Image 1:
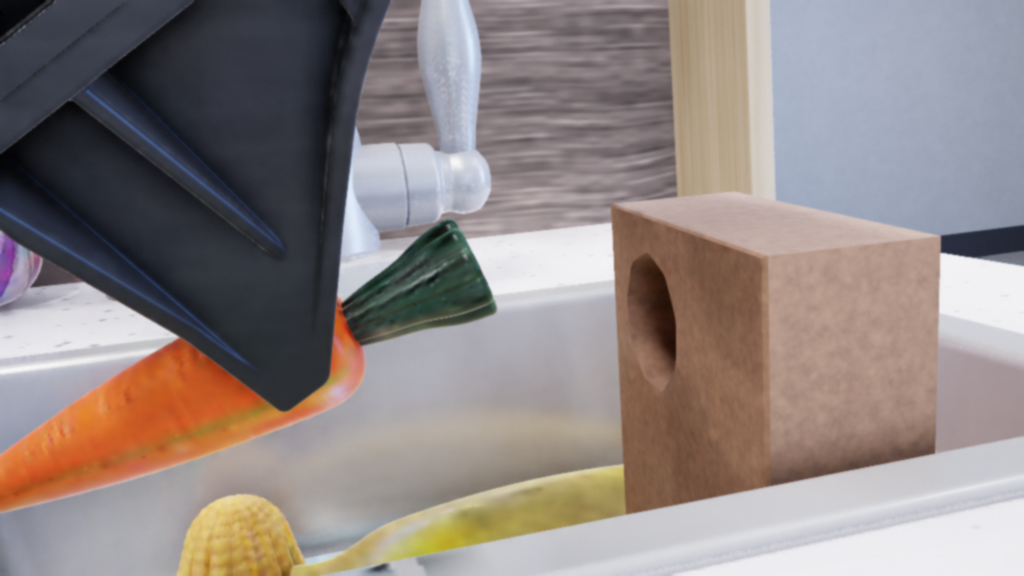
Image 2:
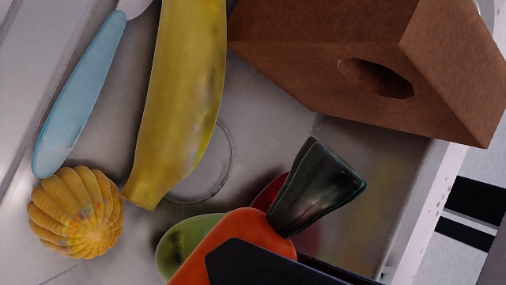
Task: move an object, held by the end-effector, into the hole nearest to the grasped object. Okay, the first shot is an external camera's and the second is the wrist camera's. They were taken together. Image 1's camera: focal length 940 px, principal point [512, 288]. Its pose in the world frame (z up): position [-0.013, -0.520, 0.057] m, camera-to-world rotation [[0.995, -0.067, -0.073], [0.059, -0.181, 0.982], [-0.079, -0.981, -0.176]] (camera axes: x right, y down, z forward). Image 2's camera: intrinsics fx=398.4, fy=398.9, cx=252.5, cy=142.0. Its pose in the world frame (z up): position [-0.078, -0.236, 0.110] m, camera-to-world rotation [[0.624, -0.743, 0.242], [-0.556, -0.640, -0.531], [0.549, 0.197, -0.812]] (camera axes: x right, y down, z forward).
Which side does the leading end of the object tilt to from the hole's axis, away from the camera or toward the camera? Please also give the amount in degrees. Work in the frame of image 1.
Toward, 10°
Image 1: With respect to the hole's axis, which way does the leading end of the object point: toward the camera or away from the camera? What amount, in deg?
Toward, 10°
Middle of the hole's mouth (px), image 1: [650, 321]
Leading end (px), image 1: [477, 262]
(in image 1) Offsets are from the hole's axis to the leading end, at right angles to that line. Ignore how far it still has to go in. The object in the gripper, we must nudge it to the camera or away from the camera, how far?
To the camera, 10.5 mm.
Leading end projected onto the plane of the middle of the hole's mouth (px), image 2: [388, 60]
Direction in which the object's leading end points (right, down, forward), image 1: [0.90, -0.42, 0.03]
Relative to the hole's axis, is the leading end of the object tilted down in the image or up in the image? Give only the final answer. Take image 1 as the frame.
Up
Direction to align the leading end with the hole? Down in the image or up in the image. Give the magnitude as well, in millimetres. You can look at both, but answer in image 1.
Down, 16.9 mm
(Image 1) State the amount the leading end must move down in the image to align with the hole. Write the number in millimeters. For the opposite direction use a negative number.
+16.9
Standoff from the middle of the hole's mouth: 33.8 mm
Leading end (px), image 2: [342, 157]
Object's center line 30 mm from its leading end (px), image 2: [274, 226]
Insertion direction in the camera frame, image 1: [0.97, -0.11, 0.20]
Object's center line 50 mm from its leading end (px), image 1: [268, 361]
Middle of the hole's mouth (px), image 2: [374, 79]
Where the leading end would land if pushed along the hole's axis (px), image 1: [625, 246]
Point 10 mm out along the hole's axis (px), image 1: [605, 327]
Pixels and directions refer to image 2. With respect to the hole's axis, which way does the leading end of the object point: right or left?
Right
